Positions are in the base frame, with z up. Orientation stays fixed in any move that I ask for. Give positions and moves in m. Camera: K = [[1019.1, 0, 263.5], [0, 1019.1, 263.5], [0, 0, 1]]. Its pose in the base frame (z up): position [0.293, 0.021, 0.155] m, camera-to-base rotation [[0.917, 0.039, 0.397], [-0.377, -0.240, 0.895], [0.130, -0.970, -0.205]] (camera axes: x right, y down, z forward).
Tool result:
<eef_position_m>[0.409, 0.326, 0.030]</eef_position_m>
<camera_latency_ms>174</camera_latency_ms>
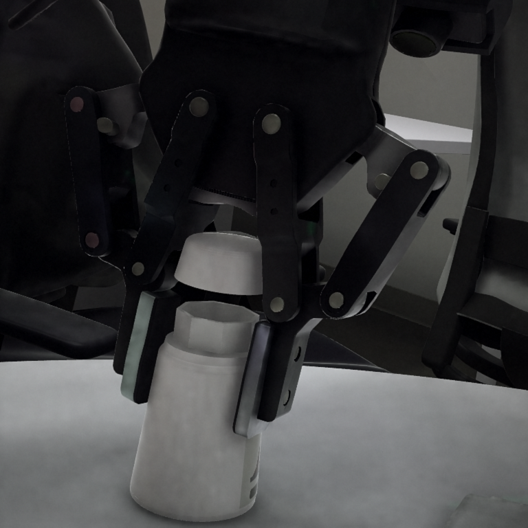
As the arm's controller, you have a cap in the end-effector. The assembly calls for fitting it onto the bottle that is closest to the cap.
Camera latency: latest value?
174 ms
